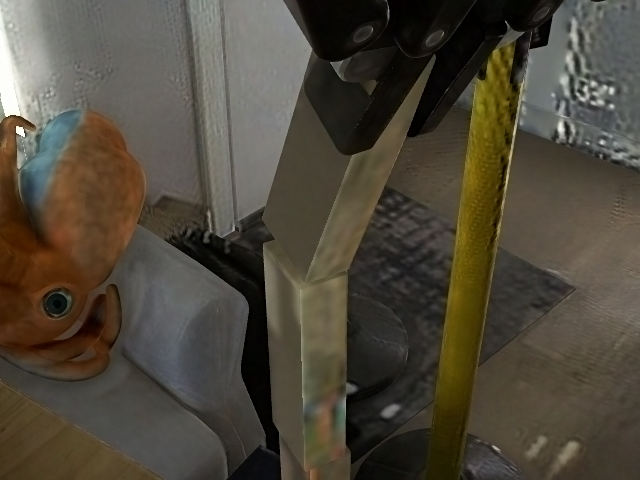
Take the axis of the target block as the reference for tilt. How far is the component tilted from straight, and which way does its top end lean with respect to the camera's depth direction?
12.9 degrees, top end toward the camera

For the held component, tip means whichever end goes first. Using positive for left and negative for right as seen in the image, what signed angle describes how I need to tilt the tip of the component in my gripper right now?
-14.8°

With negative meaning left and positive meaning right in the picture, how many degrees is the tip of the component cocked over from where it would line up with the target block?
-14.8°

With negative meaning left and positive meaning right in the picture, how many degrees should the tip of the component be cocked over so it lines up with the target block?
14.8°

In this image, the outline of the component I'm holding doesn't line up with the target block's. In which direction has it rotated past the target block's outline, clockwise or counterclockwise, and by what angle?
Counterclockwise, 5.4°.

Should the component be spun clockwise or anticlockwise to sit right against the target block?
clockwise

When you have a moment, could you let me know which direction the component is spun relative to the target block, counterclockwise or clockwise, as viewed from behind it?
Counterclockwise
